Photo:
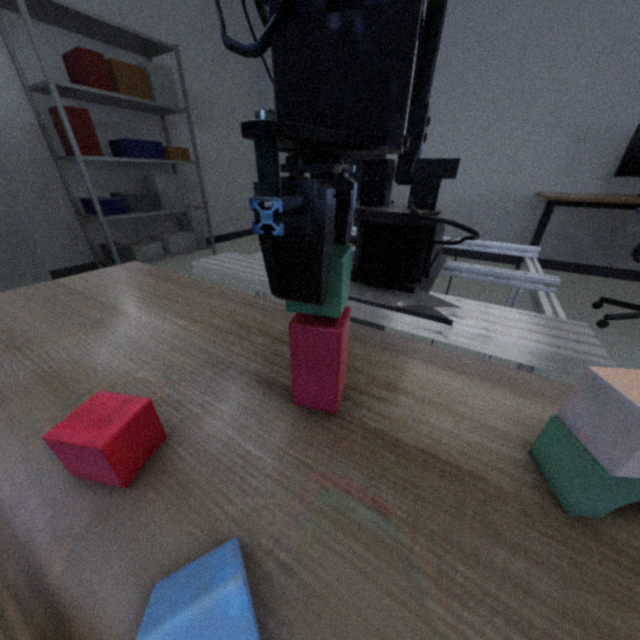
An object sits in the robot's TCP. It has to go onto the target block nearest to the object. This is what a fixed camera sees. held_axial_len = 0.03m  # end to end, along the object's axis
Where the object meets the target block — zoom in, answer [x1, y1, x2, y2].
[260, 260, 380, 380]
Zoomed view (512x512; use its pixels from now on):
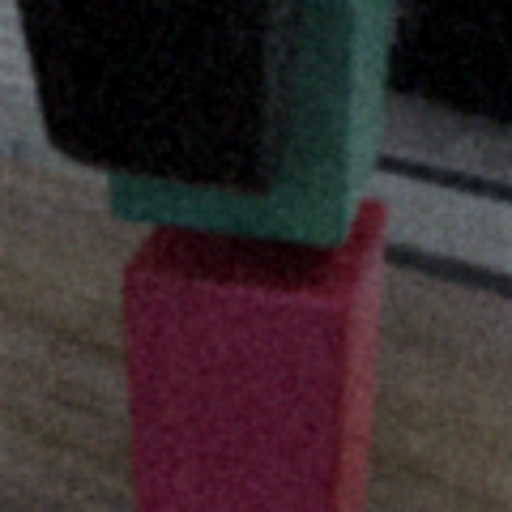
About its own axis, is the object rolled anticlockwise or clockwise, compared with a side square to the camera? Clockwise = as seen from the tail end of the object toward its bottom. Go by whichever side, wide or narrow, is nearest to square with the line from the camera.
clockwise
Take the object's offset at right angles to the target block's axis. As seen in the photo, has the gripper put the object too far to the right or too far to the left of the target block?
It has put it too far to the left.
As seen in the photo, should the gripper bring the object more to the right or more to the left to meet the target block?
It should bring it more to the right.
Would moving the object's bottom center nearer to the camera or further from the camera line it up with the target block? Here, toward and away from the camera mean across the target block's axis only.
nearer
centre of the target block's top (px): [262, 230]
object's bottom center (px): [253, 184]
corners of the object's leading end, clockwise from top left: [180, 129], [381, 151], [343, 252], [108, 221]
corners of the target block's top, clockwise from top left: [190, 172], [389, 197], [351, 302], [117, 268]
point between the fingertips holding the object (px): [232, 113]
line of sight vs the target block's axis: 62°
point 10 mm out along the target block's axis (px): [263, 161]
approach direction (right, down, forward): [-0.01, 0.87, 0.49]
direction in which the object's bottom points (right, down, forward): [-0.01, 0.87, 0.50]
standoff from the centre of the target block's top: 0.0057 m
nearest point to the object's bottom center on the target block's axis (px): [262, 192]
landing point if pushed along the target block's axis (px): [252, 222]
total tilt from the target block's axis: 1°
